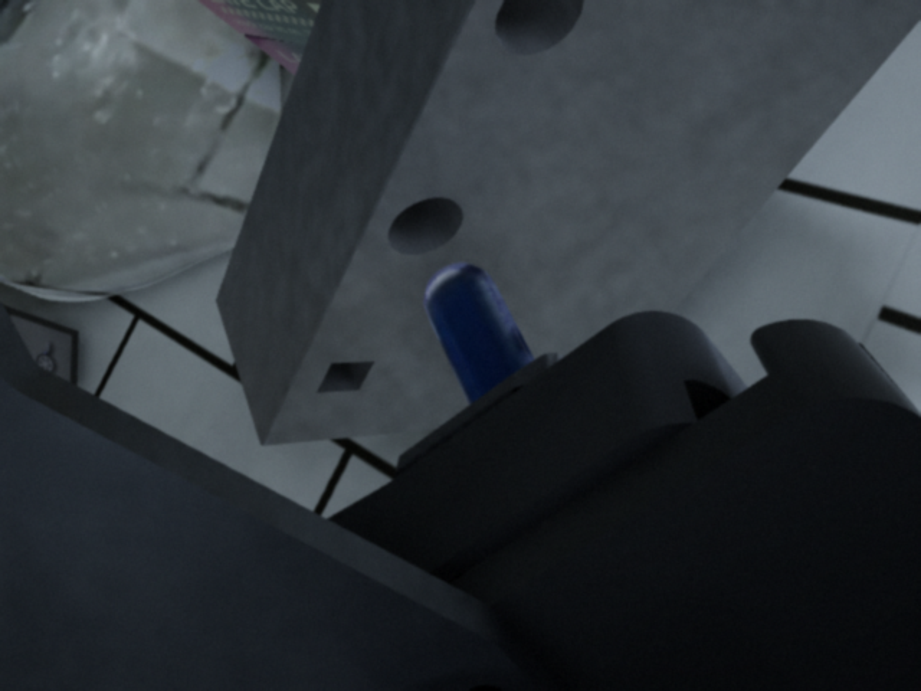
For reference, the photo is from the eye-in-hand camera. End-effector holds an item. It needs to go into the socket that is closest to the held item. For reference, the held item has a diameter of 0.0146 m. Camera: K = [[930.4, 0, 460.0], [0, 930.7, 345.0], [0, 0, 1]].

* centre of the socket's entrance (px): (425, 227)
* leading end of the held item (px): (450, 277)
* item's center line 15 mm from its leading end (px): (478, 334)
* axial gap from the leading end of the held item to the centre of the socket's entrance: 12.3 mm
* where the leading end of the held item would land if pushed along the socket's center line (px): (428, 233)
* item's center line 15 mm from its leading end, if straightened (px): (478, 335)

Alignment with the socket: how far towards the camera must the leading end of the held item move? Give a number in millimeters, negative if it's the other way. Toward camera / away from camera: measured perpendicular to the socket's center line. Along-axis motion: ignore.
+2.1

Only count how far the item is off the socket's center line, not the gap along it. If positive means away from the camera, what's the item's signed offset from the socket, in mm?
+2.1 mm
